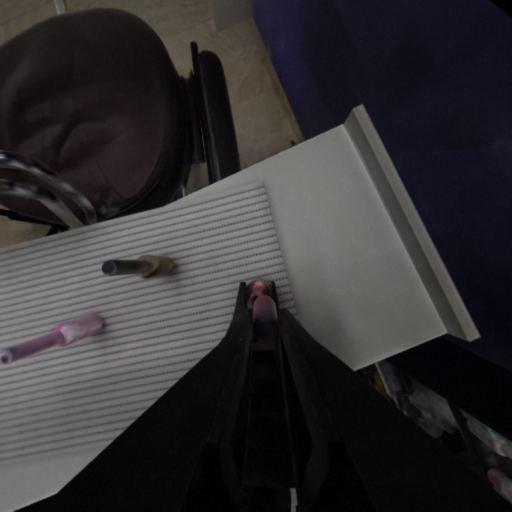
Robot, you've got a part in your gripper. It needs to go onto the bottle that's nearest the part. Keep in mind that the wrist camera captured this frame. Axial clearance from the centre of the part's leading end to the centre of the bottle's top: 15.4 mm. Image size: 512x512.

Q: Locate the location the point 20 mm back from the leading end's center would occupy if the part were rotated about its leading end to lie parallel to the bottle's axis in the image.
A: [264, 313]

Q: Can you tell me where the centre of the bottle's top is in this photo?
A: [255, 301]

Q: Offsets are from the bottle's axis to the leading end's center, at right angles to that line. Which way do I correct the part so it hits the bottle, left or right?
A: left

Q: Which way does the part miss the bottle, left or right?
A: right

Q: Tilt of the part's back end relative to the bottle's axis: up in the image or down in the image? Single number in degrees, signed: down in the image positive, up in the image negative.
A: +9

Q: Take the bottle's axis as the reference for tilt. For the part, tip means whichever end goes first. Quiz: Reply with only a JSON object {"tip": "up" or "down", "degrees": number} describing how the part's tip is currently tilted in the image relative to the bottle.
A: {"tip": "up", "degrees": 9}

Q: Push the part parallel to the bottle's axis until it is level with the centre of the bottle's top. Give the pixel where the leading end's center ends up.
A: [264, 300]

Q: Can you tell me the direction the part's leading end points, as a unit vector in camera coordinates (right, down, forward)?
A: [0.03, -0.12, 0.99]

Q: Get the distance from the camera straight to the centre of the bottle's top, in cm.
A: 14.0 cm

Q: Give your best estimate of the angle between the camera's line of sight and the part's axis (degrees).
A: 24

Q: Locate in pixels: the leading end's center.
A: [264, 305]

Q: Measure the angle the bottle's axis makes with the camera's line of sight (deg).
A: 14

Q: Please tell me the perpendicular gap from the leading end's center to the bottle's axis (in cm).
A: 0.7
